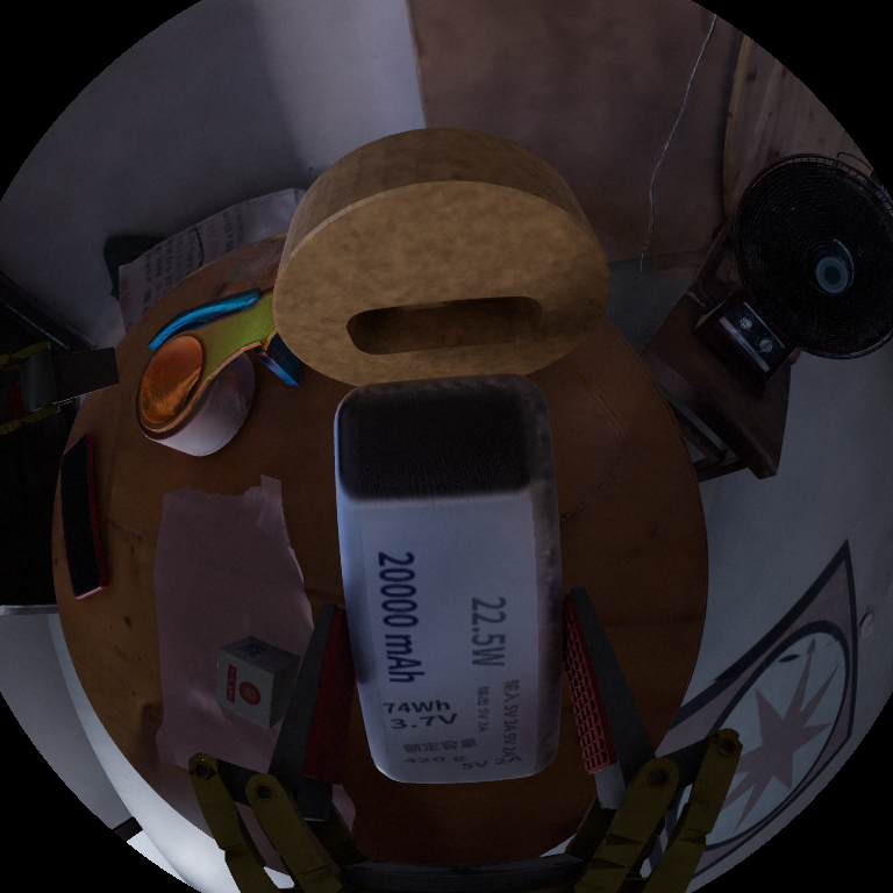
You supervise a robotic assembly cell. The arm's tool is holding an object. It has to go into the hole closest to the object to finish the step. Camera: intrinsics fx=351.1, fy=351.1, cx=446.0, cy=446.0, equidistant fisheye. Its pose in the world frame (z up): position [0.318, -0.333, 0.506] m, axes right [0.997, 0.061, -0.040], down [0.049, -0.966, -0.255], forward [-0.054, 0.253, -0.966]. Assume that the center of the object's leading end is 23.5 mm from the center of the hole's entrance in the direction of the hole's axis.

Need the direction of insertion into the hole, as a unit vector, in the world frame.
[-0.15, 0.99, 0.00]
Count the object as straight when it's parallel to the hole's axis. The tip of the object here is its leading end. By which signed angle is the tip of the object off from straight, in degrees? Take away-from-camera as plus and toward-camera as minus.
-7°
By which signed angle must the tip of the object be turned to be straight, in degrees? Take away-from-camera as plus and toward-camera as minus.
+7°
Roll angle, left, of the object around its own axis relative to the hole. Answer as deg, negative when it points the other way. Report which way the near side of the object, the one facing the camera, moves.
0
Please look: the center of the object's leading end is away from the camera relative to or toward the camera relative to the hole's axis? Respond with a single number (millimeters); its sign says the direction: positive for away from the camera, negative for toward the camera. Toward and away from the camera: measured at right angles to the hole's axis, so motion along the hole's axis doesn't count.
+1
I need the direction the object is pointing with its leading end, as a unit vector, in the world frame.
[-0.12, 0.98, 0.12]
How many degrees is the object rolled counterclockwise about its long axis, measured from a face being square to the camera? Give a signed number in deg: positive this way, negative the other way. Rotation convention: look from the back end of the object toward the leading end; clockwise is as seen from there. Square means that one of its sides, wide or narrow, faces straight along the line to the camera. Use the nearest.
+2
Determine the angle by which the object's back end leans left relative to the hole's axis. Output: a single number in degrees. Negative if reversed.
+1
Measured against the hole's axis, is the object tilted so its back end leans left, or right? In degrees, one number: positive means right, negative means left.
-1
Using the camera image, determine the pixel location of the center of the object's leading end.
(438, 384)
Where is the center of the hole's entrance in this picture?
(445, 326)
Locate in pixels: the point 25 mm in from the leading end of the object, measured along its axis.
(443, 456)
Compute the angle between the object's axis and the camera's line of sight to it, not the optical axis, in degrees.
72
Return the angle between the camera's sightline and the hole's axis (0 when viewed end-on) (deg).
56
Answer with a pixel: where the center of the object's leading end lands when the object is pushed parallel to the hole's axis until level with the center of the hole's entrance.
(433, 328)
